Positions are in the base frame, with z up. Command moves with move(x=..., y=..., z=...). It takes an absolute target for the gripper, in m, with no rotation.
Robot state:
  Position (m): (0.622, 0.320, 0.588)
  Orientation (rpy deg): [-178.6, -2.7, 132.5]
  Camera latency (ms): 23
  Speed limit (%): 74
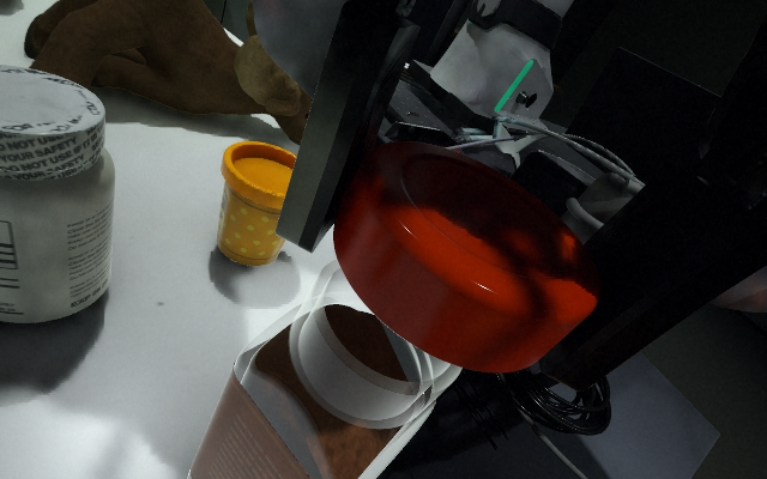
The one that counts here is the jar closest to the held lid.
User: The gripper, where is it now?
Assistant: (0.622, 0.320, 0.588)
